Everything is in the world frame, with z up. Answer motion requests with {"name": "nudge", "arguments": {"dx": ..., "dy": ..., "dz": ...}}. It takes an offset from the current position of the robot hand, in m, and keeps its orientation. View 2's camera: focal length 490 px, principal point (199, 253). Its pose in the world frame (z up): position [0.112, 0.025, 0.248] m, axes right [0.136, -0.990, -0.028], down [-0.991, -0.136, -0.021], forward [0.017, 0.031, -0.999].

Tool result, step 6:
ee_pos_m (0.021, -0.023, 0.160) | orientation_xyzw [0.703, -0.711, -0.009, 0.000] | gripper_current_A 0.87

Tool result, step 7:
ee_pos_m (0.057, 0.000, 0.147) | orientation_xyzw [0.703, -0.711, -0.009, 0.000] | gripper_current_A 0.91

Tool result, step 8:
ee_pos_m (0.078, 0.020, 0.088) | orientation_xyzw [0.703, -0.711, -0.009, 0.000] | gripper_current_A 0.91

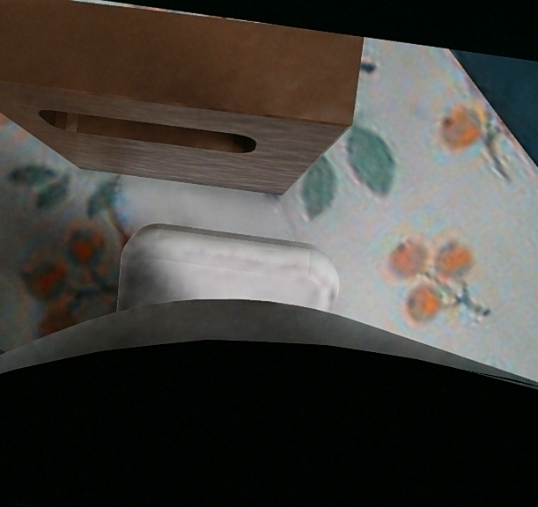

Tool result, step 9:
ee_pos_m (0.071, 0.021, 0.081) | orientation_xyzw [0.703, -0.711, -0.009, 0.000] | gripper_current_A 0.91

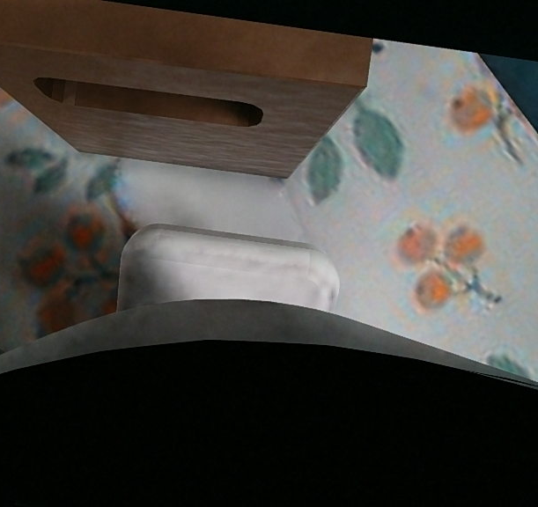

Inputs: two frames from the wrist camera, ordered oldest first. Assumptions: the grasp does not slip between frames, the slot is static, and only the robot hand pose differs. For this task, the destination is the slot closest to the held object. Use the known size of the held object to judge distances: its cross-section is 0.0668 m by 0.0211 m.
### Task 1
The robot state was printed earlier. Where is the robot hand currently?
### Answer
(0.071, 0.021, 0.081)
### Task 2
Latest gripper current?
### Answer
0.91 A
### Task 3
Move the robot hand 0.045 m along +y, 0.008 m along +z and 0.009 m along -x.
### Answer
{"name": "nudge", "arguments": {"dx": -0.009, "dy": 0.045, "dz": 0.008}}
